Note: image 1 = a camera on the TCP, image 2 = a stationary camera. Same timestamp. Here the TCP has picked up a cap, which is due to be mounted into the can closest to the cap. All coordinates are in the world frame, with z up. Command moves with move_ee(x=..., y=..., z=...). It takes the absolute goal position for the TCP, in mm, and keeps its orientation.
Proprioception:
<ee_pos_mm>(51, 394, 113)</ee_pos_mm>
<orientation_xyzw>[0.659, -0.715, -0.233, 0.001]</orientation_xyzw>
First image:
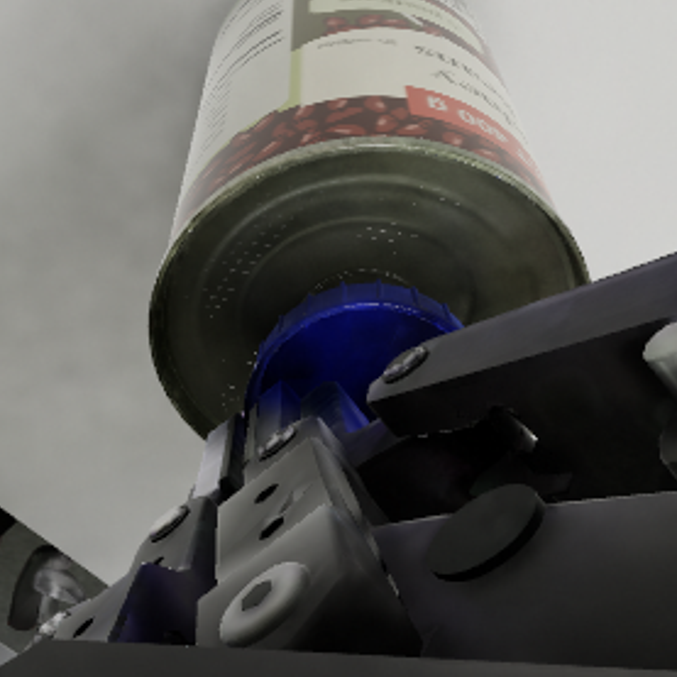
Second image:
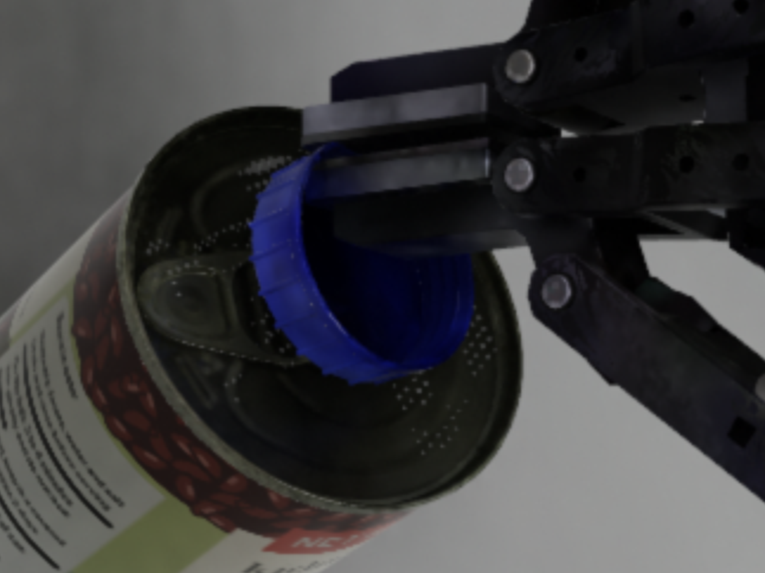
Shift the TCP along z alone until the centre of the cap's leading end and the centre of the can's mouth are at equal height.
move_ee(x=51, y=394, z=107)
